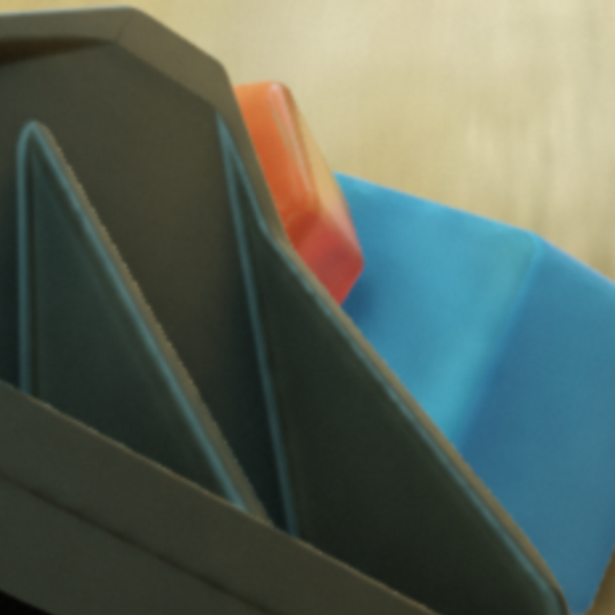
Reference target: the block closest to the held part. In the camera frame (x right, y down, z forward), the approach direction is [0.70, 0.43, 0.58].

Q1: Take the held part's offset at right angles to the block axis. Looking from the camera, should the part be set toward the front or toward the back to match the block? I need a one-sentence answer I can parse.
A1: It should be set toward the front.

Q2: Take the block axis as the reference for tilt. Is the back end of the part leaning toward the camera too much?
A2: No
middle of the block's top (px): [356, 341]
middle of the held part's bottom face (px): [306, 269]
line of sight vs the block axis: 40°
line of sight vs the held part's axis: 48°
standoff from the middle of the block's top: 1.8 mm
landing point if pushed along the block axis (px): [317, 275]
